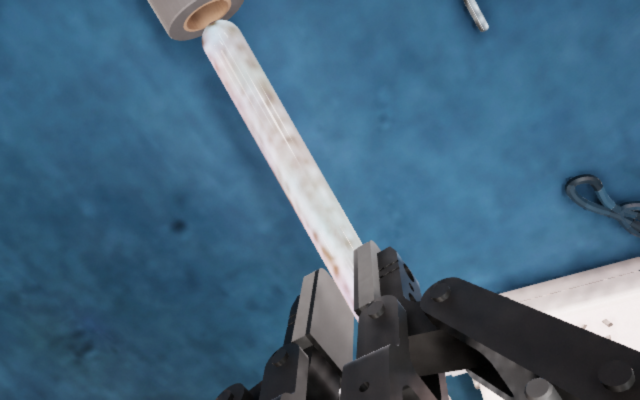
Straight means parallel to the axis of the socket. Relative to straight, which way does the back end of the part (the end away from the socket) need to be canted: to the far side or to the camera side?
Far side

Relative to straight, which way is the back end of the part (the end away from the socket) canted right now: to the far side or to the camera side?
Camera side

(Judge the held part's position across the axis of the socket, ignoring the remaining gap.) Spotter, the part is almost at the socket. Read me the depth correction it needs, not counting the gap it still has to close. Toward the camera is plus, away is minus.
+2.8 mm

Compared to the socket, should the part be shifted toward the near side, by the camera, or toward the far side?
Toward the near side, 2.8 mm.
